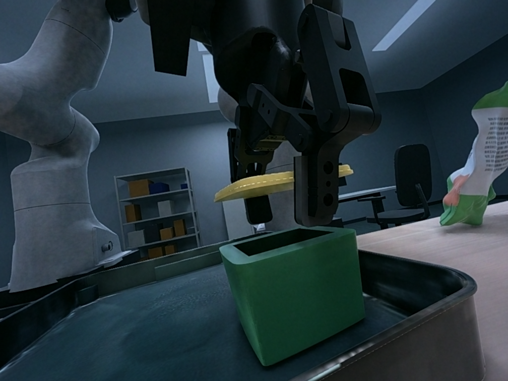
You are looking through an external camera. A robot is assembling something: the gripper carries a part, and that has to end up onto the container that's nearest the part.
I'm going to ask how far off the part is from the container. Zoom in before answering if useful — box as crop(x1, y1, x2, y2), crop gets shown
crop(150, 70, 440, 360)
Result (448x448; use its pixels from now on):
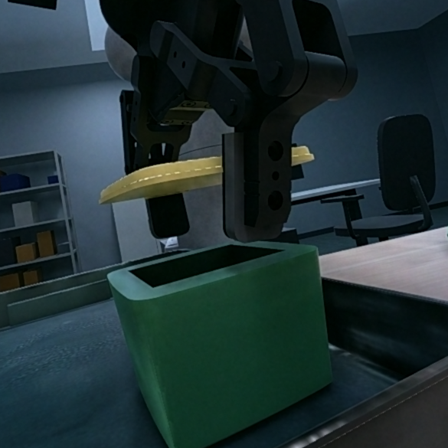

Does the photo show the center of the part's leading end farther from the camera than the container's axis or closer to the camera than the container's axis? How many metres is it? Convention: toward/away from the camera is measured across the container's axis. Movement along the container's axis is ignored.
Hard to tell from this view: somewhere between 0.0020 m closer and 0.0080 m farther. A closer look or another angle would help.

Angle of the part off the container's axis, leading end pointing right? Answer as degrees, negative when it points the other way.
0

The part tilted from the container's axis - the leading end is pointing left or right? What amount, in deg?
0°

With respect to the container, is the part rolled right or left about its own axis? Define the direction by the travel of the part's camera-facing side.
Right
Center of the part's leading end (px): (198, 186)
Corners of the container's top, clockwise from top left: (103, 272), (239, 238), (334, 246), (125, 306)
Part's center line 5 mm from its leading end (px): (196, 176)
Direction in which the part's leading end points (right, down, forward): [0.19, 0.98, -0.08]
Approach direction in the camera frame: [0.19, 0.98, -0.07]
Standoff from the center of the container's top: 0.0347 m
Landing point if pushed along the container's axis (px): (212, 257)
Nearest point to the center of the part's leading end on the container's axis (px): (187, 188)
